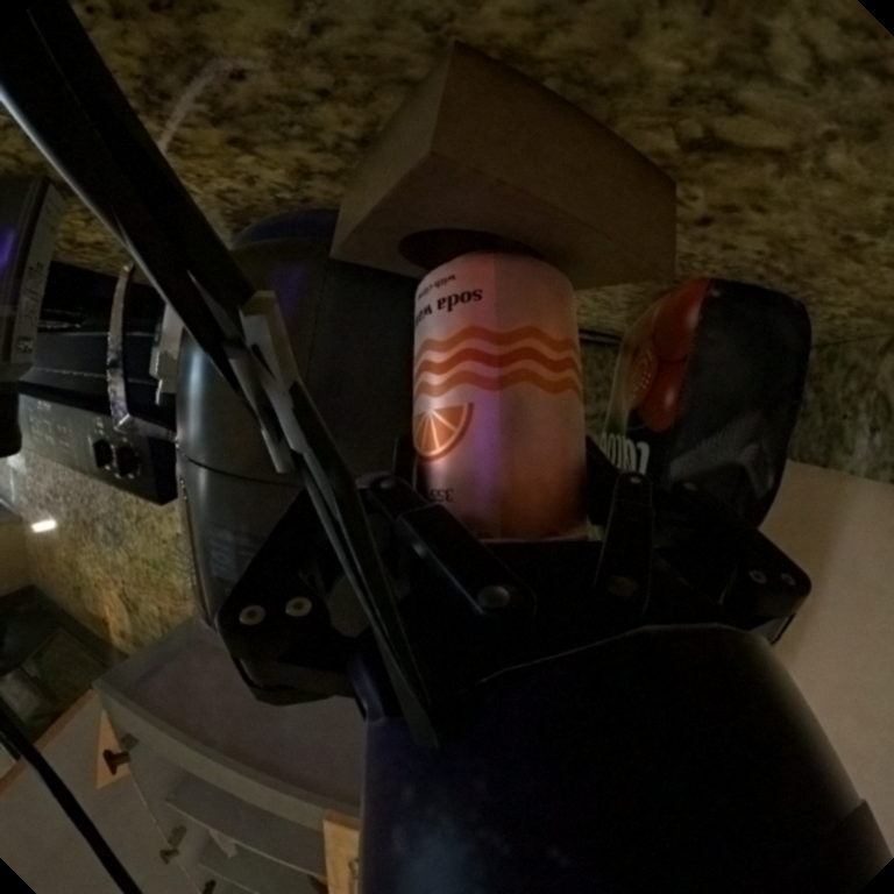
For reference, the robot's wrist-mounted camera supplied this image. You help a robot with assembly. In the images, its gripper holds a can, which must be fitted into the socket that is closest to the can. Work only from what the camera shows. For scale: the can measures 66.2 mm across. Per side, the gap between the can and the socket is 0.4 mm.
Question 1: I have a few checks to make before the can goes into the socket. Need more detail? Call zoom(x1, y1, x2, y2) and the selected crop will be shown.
zoom(250, 70, 710, 530)
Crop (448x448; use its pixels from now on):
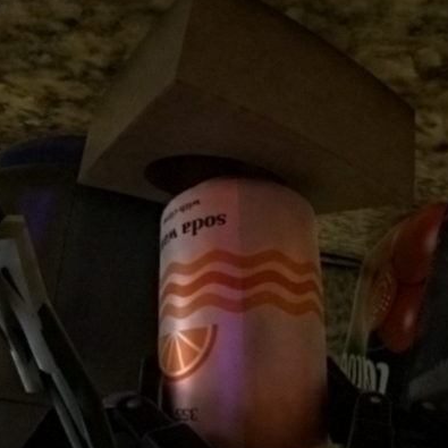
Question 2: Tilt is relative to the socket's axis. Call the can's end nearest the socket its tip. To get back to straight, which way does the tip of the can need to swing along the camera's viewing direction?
Toward the camera
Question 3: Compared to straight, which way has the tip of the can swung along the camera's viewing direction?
Away from the camera
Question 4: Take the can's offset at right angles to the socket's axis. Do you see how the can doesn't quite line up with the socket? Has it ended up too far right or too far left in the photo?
It's ended up too far right.
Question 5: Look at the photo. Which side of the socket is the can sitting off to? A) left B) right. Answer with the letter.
B
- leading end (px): (237, 202)
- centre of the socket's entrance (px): (218, 185)
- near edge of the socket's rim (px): (220, 156)
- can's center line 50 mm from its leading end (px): (241, 311)
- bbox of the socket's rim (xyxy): [143, 154, 293, 208]
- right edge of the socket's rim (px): (291, 198)
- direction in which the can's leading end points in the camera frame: [0.00, -0.99, 0.11]
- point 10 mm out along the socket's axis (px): (214, 205)
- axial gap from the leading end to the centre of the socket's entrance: 7.0 mm
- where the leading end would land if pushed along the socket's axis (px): (239, 187)
